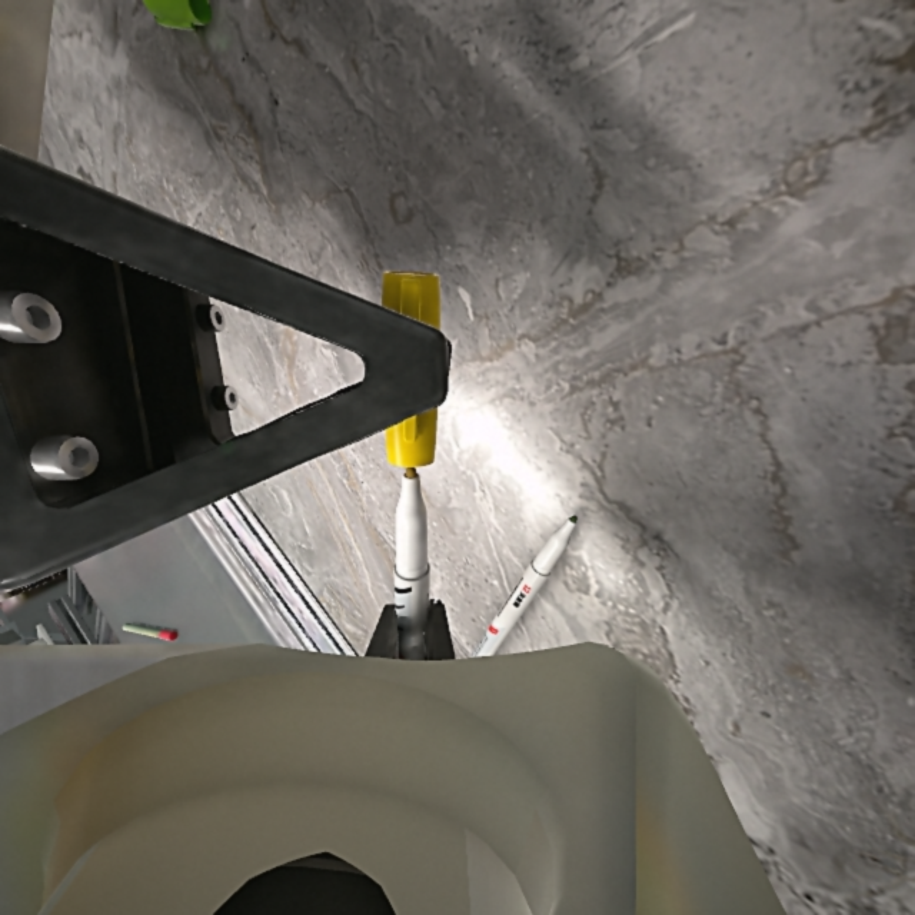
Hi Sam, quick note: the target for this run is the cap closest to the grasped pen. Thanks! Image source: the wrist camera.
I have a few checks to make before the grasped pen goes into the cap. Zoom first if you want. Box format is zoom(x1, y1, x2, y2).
zoom(340, 430, 520, 610)
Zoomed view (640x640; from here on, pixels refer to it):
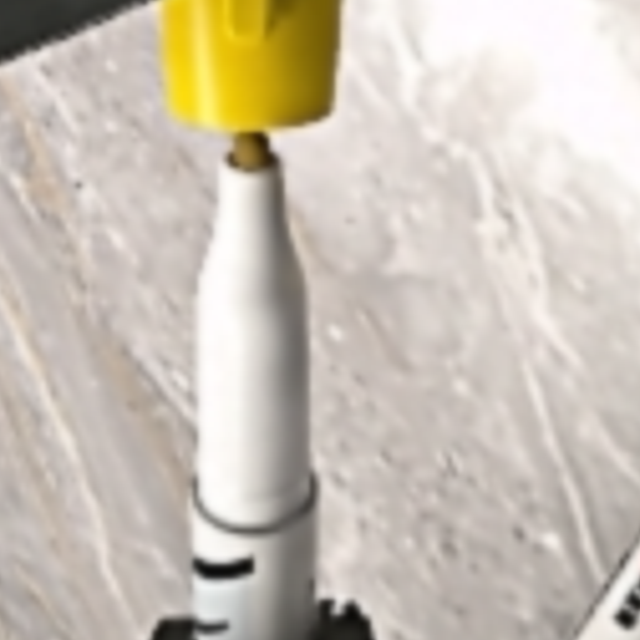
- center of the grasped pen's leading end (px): [251, 123]
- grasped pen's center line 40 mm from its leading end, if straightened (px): [250, 637]
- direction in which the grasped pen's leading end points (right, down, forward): [0.05, -0.89, -0.46]
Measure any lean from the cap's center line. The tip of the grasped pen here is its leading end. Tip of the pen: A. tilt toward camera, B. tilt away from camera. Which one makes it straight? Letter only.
B
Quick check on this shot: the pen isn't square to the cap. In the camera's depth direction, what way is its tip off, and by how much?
Toward the camera, 12°
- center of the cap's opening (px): [252, 108]
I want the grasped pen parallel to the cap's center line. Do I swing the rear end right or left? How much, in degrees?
left, 1 degree
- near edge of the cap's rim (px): [252, 128]
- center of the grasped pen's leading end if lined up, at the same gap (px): [252, 123]
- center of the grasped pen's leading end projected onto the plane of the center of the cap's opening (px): [251, 108]
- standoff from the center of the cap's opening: 0.0011 m
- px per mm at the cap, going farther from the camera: 4.1
